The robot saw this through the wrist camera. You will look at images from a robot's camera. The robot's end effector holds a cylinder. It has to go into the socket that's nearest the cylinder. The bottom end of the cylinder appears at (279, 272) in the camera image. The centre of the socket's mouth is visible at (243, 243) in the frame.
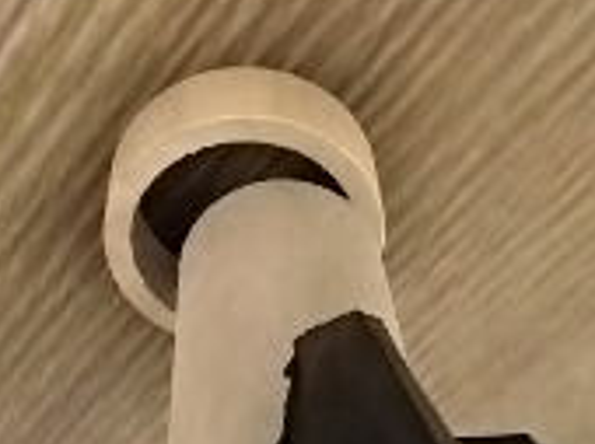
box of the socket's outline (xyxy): [131, 142, 355, 330]
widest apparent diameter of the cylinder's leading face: 201 px
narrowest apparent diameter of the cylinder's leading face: 176 px
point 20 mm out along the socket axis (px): (244, 329)
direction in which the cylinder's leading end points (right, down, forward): [0.01, -0.57, 0.82]
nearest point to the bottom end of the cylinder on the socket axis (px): (243, 254)
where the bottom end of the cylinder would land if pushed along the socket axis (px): (279, 260)
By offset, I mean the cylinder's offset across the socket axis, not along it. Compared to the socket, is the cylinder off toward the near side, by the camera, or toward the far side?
Toward the far side, 3.3 mm.
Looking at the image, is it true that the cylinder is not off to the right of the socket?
No
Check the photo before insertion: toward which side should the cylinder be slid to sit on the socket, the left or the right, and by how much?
The left, 5.1 mm
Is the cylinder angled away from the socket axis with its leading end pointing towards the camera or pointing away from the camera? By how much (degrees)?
7° away
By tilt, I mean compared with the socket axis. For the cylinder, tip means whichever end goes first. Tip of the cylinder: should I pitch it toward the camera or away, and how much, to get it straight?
Toward, 7°
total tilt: 8°
